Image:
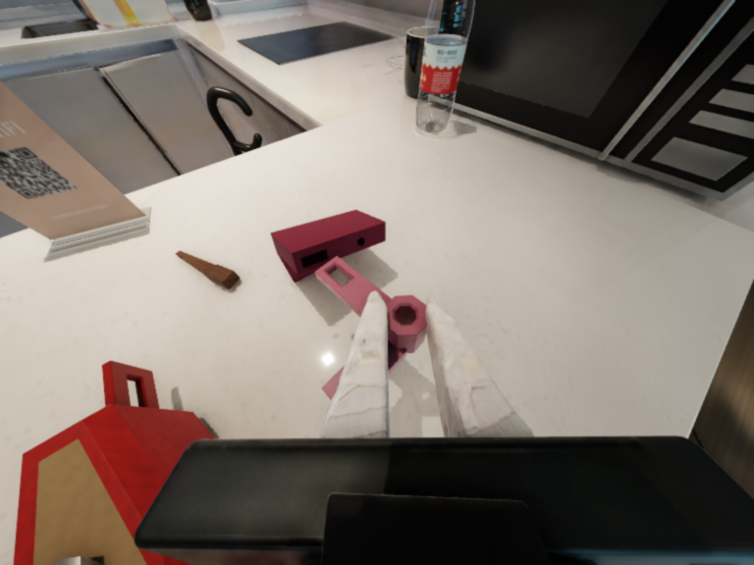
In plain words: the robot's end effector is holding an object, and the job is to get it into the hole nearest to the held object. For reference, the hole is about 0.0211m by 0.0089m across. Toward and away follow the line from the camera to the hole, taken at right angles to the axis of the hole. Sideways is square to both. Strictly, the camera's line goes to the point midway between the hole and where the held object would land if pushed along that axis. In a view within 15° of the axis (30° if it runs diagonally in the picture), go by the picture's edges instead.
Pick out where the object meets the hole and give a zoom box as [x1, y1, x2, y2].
[280, 210, 430, 360]
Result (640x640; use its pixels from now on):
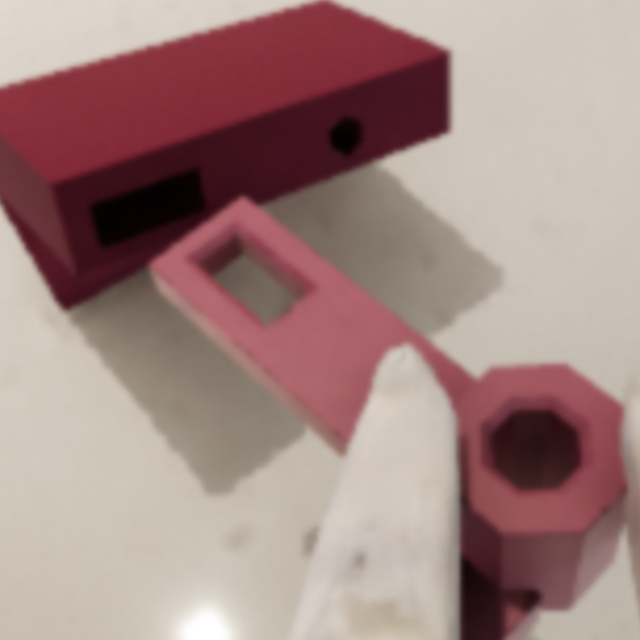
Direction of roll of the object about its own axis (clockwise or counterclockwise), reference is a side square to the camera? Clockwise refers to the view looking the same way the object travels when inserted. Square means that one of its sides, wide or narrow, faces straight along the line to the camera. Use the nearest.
clockwise
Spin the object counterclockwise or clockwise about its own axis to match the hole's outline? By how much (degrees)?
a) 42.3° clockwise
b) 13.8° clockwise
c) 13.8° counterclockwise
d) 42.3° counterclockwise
b
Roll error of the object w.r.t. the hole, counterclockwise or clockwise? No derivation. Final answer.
counterclockwise
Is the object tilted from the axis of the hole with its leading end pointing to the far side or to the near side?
near side
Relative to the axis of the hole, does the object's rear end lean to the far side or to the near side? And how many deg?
13.8° to the far side
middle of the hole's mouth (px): [150, 207]
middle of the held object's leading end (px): [201, 243]
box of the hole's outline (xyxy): [89, 167, 206, 249]
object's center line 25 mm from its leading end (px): [299, 326]
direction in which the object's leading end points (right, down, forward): [-0.71, -0.55, 0.45]
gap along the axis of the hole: 18 mm
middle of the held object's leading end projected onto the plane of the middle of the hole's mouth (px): [152, 202]
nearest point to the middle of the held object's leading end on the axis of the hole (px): [199, 248]
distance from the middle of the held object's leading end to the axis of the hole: 1 mm
